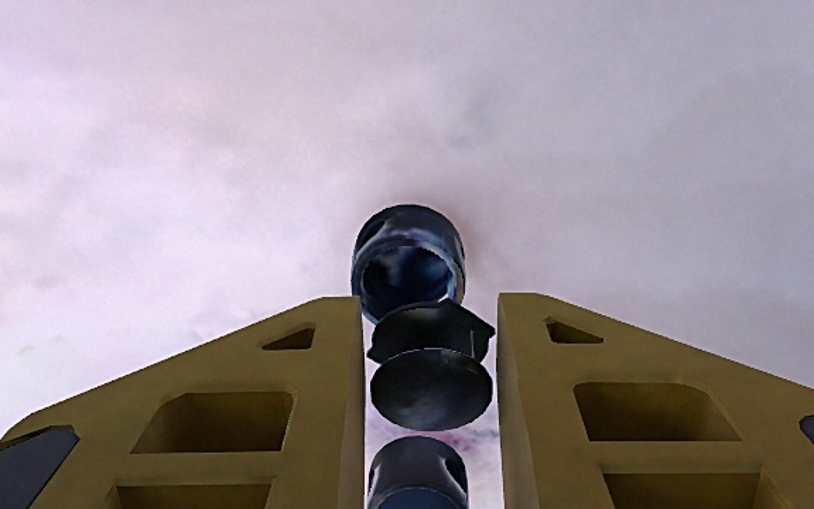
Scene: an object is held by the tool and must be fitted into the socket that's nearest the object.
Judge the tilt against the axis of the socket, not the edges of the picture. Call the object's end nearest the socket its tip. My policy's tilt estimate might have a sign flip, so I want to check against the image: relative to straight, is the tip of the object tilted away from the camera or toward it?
The tip is tilted toward the camera.

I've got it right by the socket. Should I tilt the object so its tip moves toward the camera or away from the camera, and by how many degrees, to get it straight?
Tip away from the camera, 15°

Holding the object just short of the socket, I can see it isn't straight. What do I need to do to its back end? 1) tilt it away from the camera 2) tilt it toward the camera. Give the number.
2

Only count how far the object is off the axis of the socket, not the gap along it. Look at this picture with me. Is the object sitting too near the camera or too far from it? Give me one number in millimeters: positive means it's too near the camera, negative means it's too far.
+8 mm

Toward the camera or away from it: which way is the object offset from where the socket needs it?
Toward

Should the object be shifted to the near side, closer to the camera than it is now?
No

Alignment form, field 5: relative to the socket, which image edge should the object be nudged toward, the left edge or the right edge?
Left edge

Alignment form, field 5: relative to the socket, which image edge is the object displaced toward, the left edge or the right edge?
Right edge
